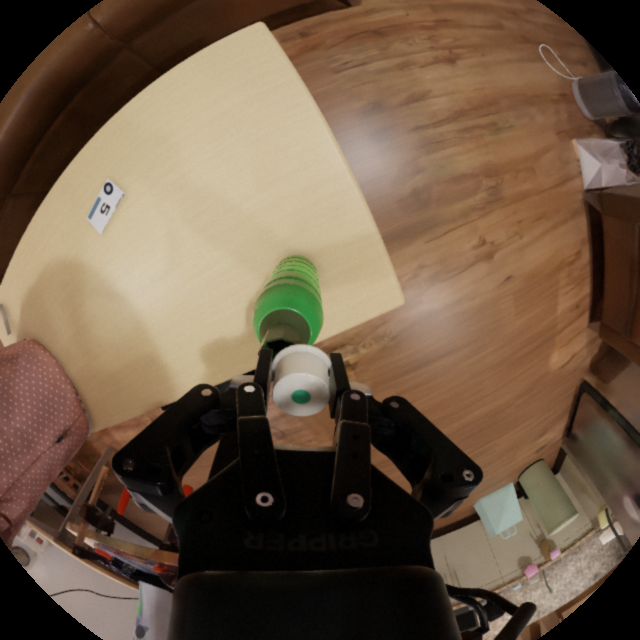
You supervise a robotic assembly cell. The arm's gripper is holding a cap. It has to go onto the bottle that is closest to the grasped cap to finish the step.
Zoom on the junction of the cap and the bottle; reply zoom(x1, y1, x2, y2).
zoom(200, 280, 370, 450)
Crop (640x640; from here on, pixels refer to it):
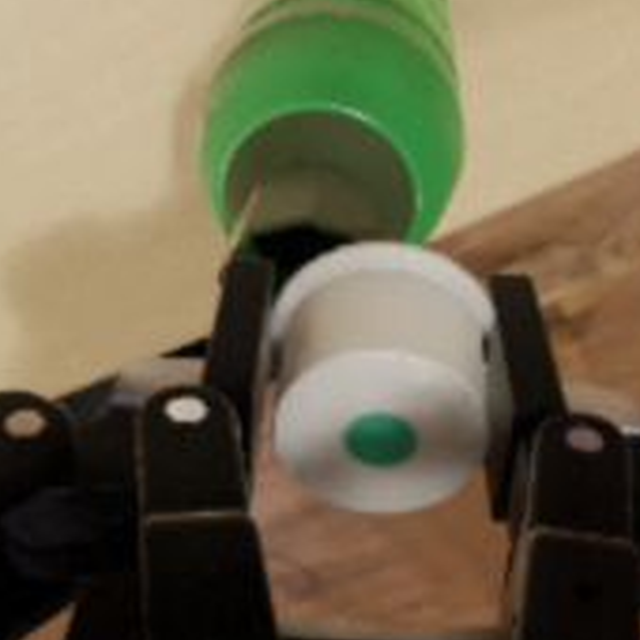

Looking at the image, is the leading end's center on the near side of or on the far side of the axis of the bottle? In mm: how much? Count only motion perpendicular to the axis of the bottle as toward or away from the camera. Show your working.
Leading end at (384, 339), bottle at (301, 290)
Gap along the axis ≈ 18.1 mm
Pushed straight on, it lands at (387, 279)
Its miss has a component of 22.1 px to the near side
Scale that way ≈ 4.96 px/mm
Offset = 22.1 / 4.96 = 4.5 mm
So: near side, 4.5 mm

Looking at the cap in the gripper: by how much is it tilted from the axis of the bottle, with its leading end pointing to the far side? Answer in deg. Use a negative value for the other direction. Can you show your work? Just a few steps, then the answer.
Leading end at (384, 339)
20 mm back along its center line: (380, 424)
If it were straight, that would be at (379, 420)
The difference has a component of 3.8 px to the far side
At about 5.54 px/mm, that's 3.8 / 5.54 = 0.7 mm
Its back end leans asin(0.7 / 20) = 2° that way, so its leading end points to the near side
So: -2

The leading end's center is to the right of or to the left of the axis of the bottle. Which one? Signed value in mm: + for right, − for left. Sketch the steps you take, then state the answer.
Leading end at (384, 339), bottle at (301, 290)
Gap along the axis ≈ 18.1 mm
Pushed straight on, it lands at (387, 279)
Its miss has a component of 84.0 px right
Scale that way ≈ 5.84 px/mm
Offset = 84.0 / 5.84 = 14.4 mm
So: +14.4

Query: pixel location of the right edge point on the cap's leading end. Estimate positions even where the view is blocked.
(499, 352)

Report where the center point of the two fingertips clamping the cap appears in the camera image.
(376, 316)

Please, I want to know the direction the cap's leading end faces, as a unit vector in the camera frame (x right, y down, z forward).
[-0.03, -0.43, 0.90]

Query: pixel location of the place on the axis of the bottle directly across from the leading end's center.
(289, 350)
